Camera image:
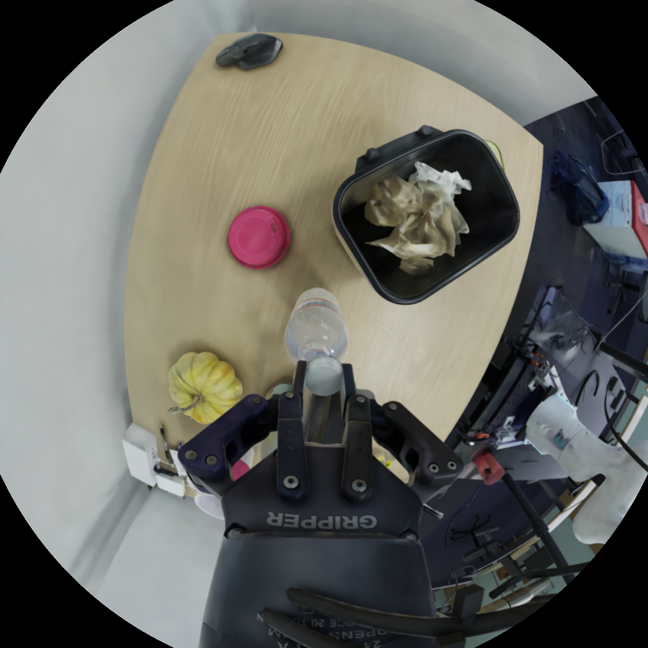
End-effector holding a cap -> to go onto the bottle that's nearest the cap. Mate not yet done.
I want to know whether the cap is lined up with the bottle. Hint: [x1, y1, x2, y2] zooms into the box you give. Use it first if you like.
[280, 320, 380, 420]
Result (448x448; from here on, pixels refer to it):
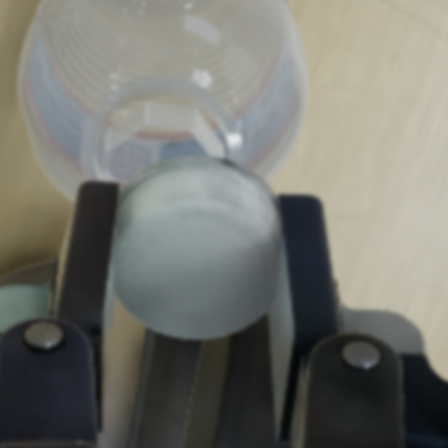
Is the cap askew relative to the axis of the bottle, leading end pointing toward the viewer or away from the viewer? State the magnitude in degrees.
toward, 6.9°
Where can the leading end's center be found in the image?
(197, 230)
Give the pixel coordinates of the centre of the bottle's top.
(161, 177)
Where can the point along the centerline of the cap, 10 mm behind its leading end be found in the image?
(197, 266)
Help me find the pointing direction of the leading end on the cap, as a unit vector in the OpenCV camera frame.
[0.00, -0.40, 0.92]
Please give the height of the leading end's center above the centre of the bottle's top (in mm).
19.8 mm
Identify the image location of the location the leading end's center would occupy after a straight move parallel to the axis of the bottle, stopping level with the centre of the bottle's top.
(194, 179)
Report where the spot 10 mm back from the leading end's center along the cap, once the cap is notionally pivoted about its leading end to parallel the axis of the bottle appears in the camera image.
(198, 259)
